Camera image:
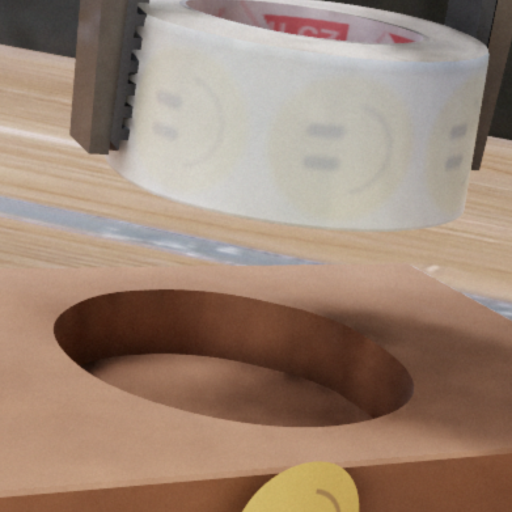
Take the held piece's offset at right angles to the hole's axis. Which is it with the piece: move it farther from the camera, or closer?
Move it farther from the camera, 4 mm.

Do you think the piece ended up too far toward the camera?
Yes

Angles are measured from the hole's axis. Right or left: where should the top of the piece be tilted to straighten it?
right

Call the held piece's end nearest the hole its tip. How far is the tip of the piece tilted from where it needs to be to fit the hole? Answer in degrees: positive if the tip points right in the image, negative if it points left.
+2°

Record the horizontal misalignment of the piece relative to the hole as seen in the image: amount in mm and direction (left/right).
4 mm right

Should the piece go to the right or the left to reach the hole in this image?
The left
